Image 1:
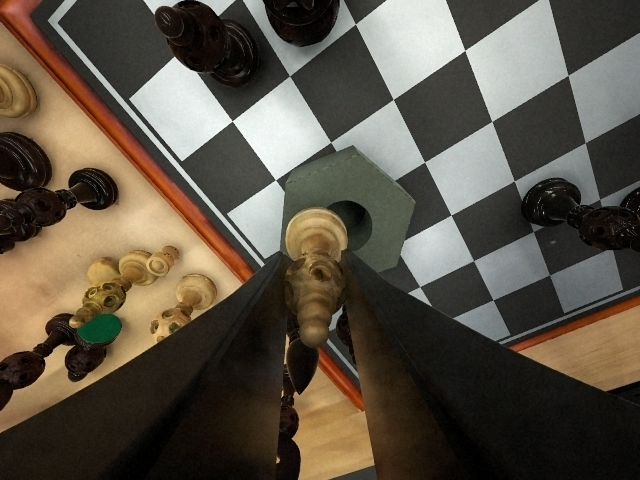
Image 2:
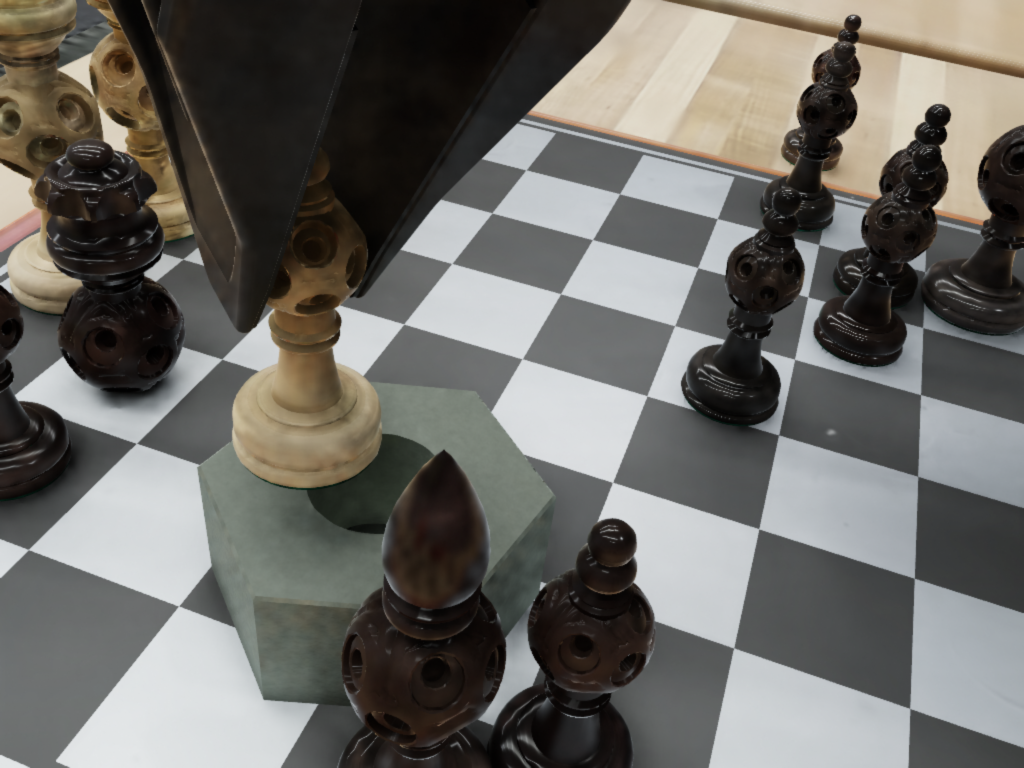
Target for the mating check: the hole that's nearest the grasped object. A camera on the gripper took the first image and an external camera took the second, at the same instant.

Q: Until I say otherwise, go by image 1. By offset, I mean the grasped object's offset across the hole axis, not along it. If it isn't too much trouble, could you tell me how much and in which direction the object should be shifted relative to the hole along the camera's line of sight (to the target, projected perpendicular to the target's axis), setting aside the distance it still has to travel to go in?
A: 3.9 mm away from the camera
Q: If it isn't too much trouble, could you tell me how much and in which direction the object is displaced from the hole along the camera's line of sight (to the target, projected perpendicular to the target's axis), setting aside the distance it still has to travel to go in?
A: 3.9 mm toward the camera
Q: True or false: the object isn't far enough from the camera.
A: True
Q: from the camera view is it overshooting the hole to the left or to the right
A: to the left
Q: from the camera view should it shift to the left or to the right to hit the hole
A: to the right
